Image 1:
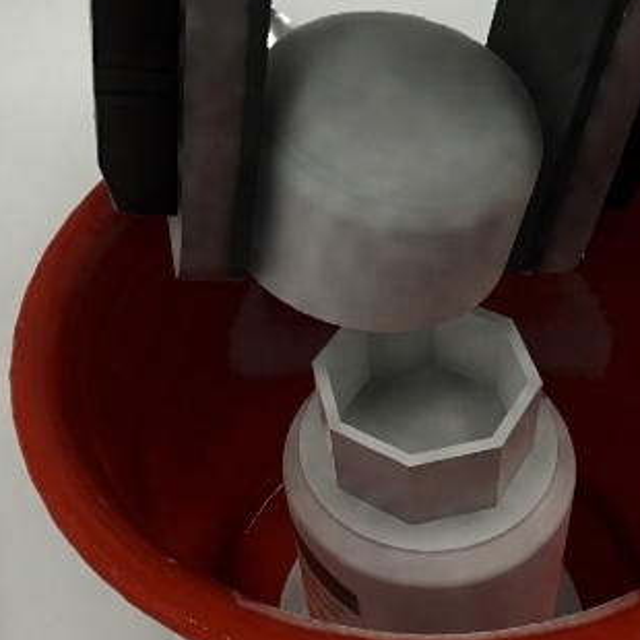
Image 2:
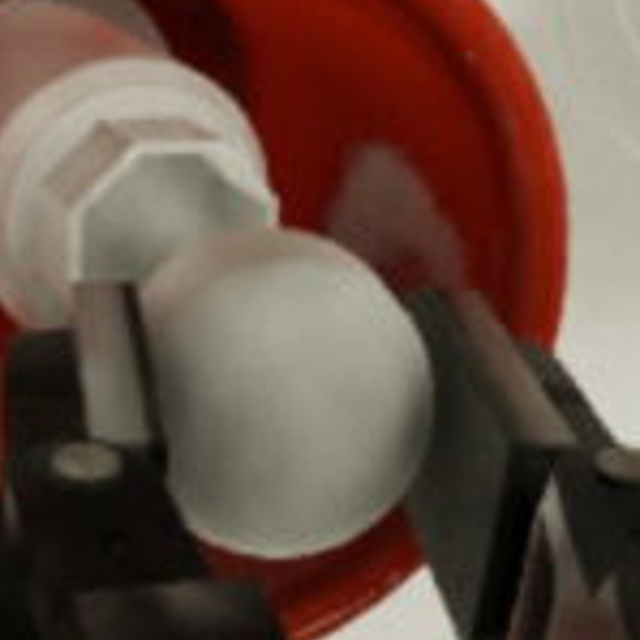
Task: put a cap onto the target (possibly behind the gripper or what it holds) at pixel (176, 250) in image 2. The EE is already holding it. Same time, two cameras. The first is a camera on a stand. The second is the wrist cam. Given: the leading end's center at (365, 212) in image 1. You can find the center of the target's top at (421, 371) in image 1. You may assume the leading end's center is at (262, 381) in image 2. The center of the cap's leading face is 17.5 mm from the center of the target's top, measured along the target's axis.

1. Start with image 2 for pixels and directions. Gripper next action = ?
Tilt the cap's rear end 14 degrees to the right and 9 degrees toward the bottom of the picture, pivoting on its leading end. Move the cap 3.5 mm to the left and 9.3 mm toward the top of the picture. Then slide it straight on.
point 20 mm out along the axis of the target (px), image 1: (419, 243)
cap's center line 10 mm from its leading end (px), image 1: (386, 143)
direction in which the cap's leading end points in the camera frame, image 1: [-0.14, 0.57, 0.81]
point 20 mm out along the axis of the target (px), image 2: (246, 305)
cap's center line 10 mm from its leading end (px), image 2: (279, 402)
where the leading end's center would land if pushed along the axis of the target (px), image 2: (201, 327)
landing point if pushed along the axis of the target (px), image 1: (373, 321)
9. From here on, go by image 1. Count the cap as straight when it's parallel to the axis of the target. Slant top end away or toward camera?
away
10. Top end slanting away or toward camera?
toward
